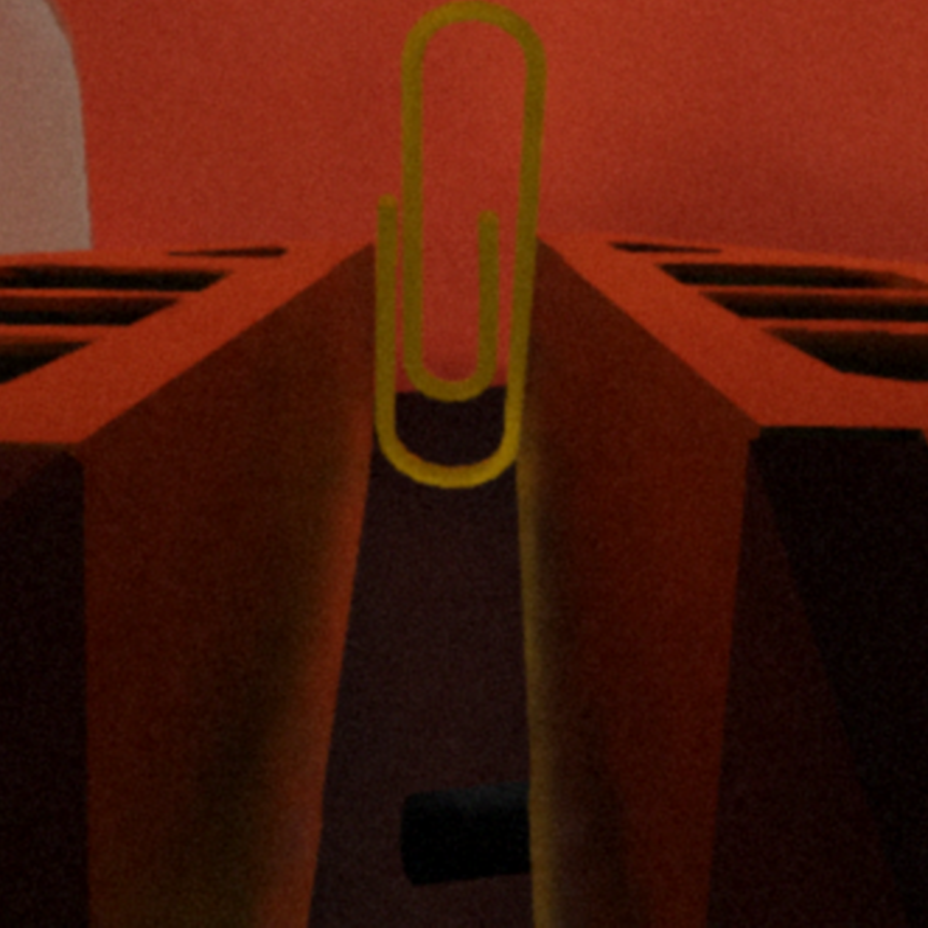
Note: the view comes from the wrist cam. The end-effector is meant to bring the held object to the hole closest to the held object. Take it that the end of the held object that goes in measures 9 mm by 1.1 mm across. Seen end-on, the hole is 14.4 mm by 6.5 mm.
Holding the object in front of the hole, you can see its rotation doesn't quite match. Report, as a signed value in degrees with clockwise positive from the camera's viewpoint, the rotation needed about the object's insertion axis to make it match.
-11 degrees

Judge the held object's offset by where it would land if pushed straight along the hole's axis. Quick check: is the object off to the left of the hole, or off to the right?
It's off to the left.

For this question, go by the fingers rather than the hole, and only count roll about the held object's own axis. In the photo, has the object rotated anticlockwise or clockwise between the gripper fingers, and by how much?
It has rotated 5° clockwise between the fingers.

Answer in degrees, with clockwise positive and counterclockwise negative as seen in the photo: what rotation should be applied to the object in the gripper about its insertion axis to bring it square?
-5°
